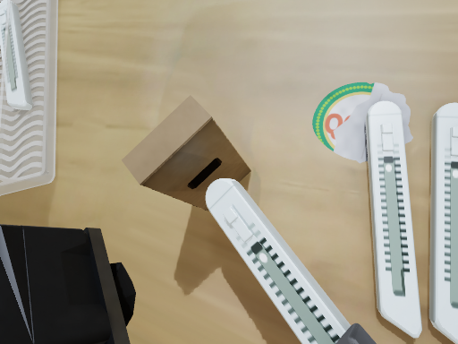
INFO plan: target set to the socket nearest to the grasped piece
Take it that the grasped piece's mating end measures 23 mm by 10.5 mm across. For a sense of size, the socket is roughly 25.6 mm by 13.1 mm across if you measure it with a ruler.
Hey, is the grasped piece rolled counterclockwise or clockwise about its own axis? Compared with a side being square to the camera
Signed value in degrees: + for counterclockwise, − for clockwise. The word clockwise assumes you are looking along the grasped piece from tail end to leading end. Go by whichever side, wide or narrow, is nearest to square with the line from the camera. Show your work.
Across its leading end, its midline runs from [208, 189] to [220, 176]
Square to the camera, that would run from [206, 189] to [222, 177]
So it's rolled about 24° counterclockwise
So: 24

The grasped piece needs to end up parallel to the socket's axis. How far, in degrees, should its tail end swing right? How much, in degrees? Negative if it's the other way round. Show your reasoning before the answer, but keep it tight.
Leading end at [214, 183]
50 mm back along its center line: [266, 254]
If it were straight, that would be at [272, 249]
The difference has a component of 7.9 px left
At about 1.9 px/mm, that's 7.9 / 1.9 = 4.2 mm
Its tail end leans asin(4.2 / 50) = 5° that way, so its leading end points right
So: 5

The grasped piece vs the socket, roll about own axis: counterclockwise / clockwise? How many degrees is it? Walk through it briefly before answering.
Across its leading end, its midline runs from [208, 189] to [220, 176]
Matched to the socket, that would run from [207, 189] to [222, 177]
So it's rolled about 18° counterclockwise
So: Counterclockwise, 18°

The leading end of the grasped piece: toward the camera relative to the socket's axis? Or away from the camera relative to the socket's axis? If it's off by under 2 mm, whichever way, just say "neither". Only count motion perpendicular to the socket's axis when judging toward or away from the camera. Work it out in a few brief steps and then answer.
Leading end at [214, 183], socket at [205, 173]
Gap along the axis ≈ 10.8 mm
Pushed straight in, it lands at [203, 170]
Its miss has a component of 3.3 px toward the camera
Scale that way ≈ 0.67 px/mm
Offset = 3.3 / 0.67 = 4.9 mm
So: Toward
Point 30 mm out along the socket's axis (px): [236, 209]
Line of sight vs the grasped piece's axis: 68°
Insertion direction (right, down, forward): [-0.63, -0.69, 0.35]
